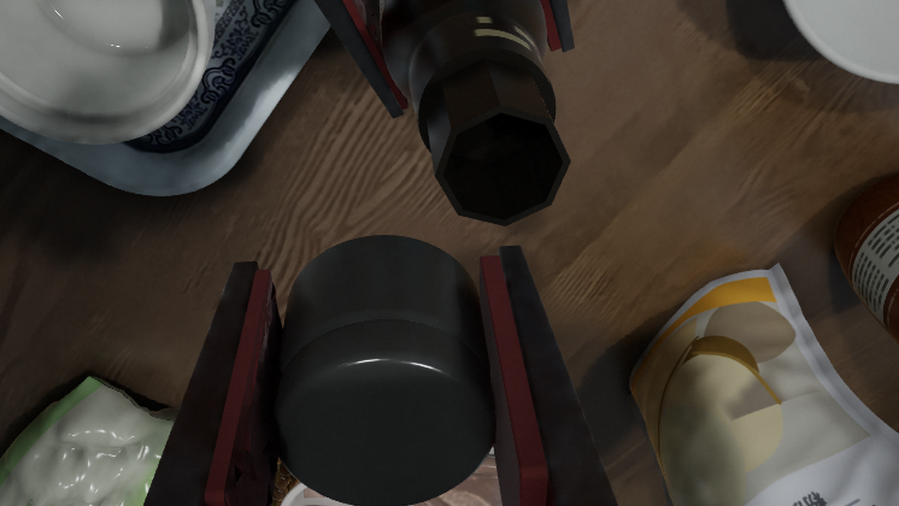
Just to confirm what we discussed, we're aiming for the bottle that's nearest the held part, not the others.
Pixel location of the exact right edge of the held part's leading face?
(480,302)
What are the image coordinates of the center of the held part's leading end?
(384,315)
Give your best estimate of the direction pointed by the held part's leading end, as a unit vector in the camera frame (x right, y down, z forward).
[-0.08, -0.57, 0.82]
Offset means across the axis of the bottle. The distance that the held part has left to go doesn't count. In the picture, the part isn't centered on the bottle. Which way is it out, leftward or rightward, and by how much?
Leftward, 24 mm
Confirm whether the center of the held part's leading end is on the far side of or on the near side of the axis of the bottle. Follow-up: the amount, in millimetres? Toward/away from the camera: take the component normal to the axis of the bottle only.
Far side, 6 mm
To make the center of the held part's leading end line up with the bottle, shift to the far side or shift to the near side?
Near side
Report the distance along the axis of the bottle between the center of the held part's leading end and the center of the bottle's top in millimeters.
30 mm
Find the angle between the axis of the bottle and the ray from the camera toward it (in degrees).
29.7°
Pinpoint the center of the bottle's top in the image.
(503,169)
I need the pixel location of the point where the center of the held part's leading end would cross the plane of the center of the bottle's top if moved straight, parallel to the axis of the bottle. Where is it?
(381,217)
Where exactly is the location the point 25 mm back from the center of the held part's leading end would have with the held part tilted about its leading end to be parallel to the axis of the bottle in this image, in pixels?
(387,431)
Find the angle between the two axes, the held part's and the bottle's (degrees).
0.7°
